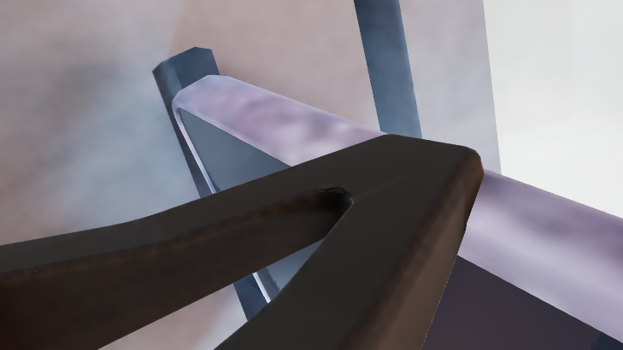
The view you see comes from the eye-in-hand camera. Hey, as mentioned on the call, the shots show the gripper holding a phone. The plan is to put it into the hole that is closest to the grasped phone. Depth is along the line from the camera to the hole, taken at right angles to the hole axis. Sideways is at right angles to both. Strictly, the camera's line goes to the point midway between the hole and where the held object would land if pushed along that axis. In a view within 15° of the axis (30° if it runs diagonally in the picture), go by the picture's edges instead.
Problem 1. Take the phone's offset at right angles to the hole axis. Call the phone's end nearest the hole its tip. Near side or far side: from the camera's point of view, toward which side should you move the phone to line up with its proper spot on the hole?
Near side
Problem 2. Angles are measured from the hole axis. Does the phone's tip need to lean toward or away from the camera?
It needs to lean toward the camera.
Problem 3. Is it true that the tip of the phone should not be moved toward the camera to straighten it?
No
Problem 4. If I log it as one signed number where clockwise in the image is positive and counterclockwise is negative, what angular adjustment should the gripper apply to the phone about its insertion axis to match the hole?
5°
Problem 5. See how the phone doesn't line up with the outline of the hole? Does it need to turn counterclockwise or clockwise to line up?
clockwise
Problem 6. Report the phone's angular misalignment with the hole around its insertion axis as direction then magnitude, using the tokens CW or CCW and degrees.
CCW 5
